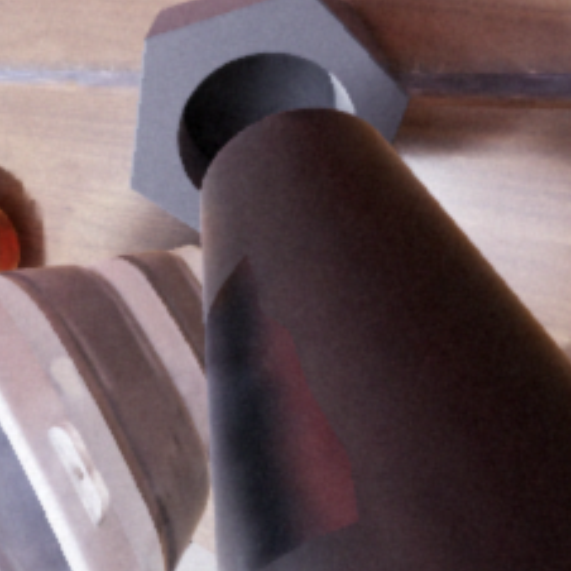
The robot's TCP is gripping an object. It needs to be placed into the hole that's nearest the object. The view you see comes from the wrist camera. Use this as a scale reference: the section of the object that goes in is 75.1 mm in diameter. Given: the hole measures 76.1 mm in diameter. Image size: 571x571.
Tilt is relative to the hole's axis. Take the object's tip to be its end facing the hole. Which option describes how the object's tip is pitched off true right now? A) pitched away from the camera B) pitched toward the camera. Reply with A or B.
B
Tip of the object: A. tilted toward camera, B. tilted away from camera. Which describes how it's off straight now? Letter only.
A
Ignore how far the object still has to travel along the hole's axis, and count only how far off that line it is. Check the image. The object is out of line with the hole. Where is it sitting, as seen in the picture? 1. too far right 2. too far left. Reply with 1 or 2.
1
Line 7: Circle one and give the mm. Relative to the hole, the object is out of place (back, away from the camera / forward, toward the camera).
Back, away from the camera, 4.5 mm
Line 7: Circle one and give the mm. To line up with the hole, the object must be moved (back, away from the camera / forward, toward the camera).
Forward, toward the camera, 4.5 mm
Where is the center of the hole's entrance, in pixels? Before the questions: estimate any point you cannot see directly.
x=270, y=143
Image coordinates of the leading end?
x=298, y=189
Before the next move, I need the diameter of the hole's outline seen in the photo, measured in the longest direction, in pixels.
180
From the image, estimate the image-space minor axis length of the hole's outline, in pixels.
163
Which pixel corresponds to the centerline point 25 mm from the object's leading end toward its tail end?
x=317, y=239
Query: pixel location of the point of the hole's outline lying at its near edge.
x=243, y=56
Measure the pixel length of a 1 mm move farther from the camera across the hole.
2.1
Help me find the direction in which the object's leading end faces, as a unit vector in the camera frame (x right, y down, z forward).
[-0.24, -0.63, 0.74]
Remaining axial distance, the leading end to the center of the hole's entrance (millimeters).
34.3 mm
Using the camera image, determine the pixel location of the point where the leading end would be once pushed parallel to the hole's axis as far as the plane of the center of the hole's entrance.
x=284, y=148
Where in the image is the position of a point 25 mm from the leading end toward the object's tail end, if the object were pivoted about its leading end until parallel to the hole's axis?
x=311, y=230
